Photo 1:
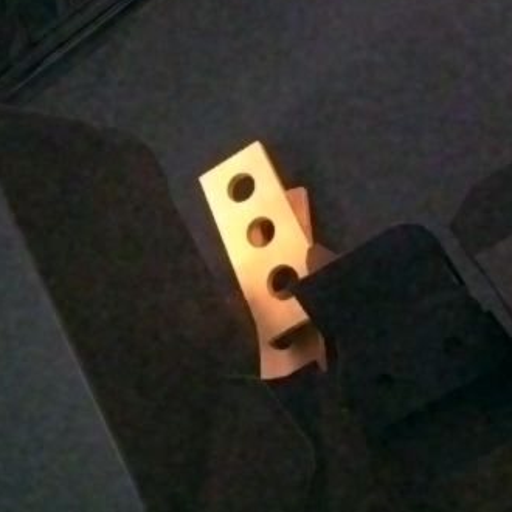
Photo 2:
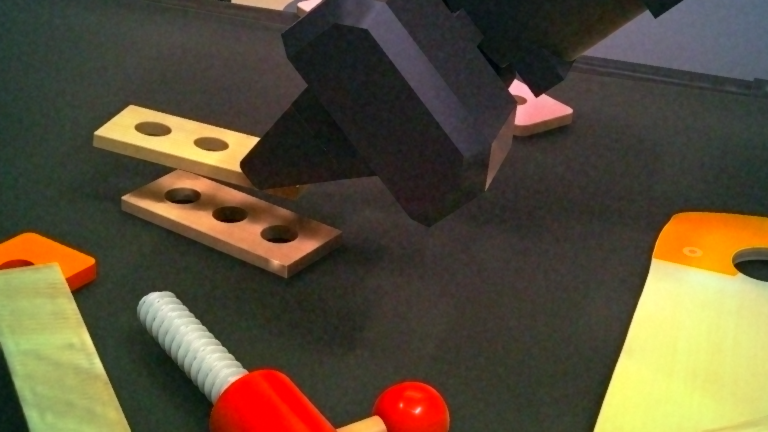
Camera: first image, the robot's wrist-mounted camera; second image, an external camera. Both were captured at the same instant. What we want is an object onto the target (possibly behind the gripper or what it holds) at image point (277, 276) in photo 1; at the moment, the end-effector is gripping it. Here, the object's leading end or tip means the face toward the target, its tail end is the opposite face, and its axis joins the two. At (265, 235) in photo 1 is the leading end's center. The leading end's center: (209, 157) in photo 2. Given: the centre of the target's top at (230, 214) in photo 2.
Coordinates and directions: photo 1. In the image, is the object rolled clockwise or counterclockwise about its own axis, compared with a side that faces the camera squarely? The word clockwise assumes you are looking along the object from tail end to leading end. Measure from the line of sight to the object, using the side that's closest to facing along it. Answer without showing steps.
clockwise

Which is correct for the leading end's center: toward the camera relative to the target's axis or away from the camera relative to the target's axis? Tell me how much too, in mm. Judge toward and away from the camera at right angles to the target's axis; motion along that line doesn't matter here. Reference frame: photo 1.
away, 3.5 mm

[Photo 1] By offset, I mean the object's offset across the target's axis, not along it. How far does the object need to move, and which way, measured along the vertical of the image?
12.1 mm toward the bottom

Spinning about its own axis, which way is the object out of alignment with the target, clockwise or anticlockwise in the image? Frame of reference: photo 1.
It's out anticlockwise.

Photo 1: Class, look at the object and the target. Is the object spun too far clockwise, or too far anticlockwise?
anticlockwise

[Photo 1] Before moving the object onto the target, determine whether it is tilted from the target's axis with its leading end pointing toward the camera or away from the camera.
away

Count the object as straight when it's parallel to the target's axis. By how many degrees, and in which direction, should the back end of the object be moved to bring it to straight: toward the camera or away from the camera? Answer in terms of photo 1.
6°, away from the camera
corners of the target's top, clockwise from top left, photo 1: (241, 202), (303, 185), (323, 372), (248, 382)
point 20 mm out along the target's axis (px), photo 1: (252, 266)
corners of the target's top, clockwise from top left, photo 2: (118, 197), (179, 167), (345, 231), (287, 266)
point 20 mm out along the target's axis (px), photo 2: (231, 158)
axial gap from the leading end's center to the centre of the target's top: 15.3 mm
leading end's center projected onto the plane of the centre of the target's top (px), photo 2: (209, 199)
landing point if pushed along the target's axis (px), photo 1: (283, 244)

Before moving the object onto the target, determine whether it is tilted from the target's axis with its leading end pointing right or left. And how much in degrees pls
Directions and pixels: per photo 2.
left, 6 degrees

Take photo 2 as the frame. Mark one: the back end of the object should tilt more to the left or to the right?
left
